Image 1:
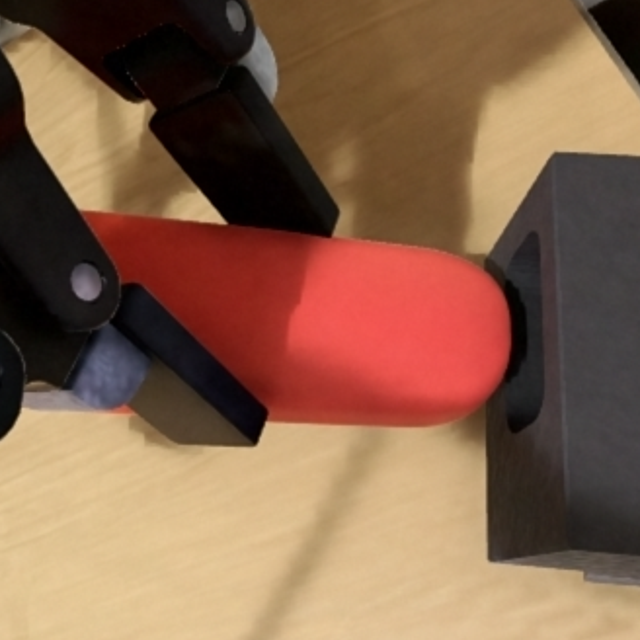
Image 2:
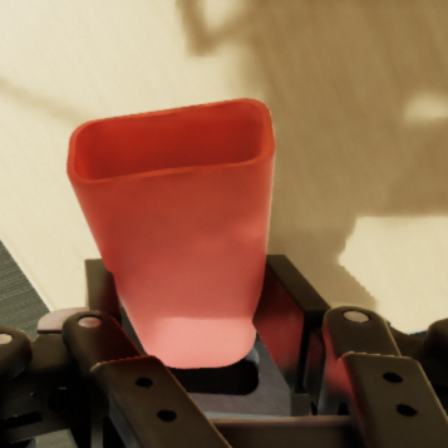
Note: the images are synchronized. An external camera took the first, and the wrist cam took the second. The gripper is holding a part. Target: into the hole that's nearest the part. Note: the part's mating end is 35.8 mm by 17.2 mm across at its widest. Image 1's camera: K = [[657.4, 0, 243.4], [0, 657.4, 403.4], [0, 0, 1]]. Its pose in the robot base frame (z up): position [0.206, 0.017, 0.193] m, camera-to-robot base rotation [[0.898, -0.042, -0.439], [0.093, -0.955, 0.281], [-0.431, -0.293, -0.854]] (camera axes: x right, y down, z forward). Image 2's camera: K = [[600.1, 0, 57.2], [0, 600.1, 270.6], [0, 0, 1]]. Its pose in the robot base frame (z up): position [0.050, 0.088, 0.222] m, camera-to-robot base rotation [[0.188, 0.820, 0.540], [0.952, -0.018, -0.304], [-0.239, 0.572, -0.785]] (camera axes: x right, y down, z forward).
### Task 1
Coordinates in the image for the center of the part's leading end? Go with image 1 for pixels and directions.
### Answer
(501, 344)
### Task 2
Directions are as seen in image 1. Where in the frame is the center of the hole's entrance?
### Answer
(522, 333)
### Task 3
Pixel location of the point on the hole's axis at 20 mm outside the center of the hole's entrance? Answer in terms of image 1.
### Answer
(417, 325)
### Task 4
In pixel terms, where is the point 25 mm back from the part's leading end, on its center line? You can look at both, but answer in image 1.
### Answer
(376, 334)
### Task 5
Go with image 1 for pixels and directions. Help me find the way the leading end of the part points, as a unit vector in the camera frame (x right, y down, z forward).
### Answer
[0.99, 0.09, -0.06]
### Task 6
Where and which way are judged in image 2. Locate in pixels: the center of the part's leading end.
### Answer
(199, 349)
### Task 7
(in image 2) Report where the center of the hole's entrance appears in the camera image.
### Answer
(201, 366)
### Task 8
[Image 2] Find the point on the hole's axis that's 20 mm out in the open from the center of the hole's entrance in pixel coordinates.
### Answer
(196, 341)
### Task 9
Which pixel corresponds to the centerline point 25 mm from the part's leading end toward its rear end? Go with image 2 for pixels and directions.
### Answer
(194, 317)
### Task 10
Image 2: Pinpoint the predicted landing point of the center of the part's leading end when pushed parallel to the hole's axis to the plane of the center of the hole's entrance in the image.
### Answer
(200, 352)
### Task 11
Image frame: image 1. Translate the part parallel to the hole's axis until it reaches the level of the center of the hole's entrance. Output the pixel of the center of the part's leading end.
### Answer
(512, 345)
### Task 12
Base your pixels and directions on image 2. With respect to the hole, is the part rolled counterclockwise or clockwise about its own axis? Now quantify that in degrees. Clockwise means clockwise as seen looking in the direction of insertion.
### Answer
5° counterclockwise
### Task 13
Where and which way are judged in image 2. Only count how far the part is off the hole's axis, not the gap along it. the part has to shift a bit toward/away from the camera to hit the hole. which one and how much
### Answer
toward, 5 mm
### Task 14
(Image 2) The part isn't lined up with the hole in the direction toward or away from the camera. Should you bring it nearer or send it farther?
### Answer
Nearer
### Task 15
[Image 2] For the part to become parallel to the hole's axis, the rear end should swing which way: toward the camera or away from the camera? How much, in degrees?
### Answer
1° away
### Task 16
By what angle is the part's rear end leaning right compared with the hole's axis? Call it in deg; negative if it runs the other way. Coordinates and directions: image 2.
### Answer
0
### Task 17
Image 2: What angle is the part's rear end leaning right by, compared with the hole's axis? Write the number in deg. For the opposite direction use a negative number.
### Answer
0
